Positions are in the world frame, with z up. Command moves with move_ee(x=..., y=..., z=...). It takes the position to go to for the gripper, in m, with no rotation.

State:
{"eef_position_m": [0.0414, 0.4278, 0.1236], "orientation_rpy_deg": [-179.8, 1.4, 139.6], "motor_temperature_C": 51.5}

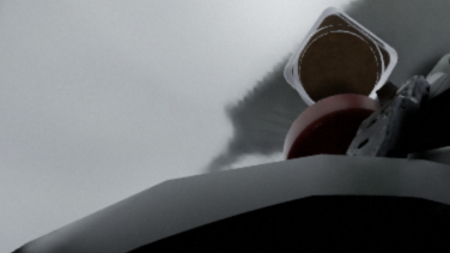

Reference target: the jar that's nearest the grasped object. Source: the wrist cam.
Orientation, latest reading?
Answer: [-179.8, 1.4, 139.6]
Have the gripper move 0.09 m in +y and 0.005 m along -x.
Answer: move_ee(x=0.0364, y=0.5178, z=0.1236)
